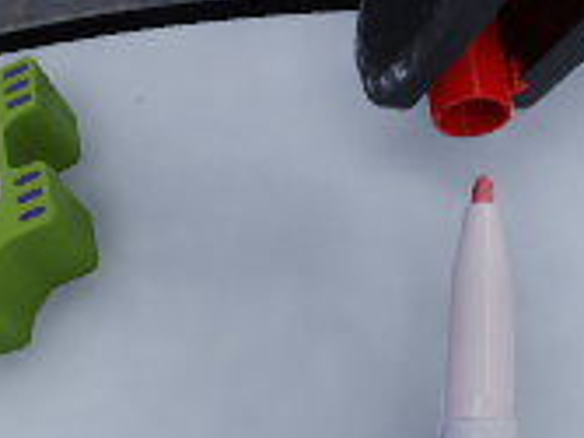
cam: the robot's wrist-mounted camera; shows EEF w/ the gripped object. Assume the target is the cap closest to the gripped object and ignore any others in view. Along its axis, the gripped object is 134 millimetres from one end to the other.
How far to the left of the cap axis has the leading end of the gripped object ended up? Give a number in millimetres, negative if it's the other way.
0.0

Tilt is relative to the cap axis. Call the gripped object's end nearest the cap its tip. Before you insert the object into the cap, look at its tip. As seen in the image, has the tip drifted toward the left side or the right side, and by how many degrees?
The right side, 11 degrees

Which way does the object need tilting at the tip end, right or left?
Left

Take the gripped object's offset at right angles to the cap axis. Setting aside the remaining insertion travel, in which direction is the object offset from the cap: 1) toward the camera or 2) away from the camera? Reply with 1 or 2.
2

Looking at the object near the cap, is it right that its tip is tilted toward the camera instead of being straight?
Yes
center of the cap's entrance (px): [472, 117]
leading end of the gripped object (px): [483, 176]
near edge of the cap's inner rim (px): [469, 99]
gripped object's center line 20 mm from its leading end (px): [480, 323]
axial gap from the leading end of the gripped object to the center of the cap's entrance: 7.8 mm
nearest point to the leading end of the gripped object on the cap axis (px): [481, 166]
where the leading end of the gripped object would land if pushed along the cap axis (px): [474, 128]
